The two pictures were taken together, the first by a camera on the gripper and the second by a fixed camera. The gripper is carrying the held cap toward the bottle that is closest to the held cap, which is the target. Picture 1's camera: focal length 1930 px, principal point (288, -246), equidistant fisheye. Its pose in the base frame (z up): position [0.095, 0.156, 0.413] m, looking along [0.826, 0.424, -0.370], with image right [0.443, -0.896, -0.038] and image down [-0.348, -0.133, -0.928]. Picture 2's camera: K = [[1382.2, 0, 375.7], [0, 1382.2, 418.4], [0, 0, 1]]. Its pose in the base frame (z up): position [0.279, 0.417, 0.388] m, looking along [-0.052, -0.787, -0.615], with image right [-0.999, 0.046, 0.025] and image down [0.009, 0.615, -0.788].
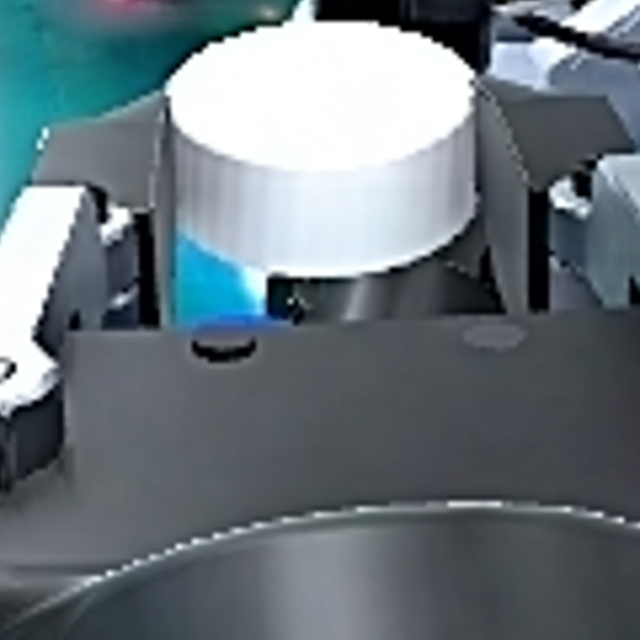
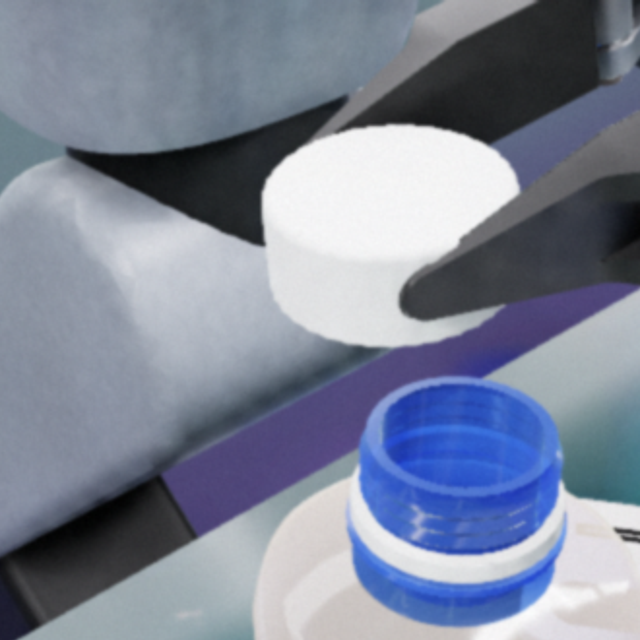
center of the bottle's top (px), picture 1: (237, 388)
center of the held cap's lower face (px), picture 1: (324, 196)
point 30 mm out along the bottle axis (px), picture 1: (223, 192)
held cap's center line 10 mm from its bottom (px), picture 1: (322, 123)
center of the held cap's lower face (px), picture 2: (393, 273)
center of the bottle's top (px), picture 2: (462, 432)
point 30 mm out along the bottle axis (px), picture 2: (475, 267)
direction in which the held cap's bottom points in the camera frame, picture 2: [0.05, 0.76, 0.64]
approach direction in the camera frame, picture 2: [-0.02, 0.79, 0.61]
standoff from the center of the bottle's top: 2.44 cm
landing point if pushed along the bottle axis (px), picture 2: (388, 404)
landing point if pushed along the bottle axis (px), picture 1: (329, 352)

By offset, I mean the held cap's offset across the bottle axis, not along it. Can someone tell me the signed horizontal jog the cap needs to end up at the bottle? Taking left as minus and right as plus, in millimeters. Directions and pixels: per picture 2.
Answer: +11.8 mm

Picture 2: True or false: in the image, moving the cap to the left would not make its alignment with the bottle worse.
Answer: False

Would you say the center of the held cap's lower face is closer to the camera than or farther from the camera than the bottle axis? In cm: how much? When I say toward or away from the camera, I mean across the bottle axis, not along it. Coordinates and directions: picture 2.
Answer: 0.63 cm farther

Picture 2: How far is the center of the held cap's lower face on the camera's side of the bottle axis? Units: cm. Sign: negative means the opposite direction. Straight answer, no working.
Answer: -0.63

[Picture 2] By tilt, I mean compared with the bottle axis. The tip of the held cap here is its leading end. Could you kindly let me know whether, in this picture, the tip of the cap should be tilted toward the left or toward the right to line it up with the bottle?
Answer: The tip should be tilted toward the left.

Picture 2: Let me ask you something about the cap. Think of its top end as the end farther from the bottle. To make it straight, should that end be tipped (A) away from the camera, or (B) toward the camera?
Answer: A

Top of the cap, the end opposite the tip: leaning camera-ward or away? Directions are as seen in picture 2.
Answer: Camera-ward
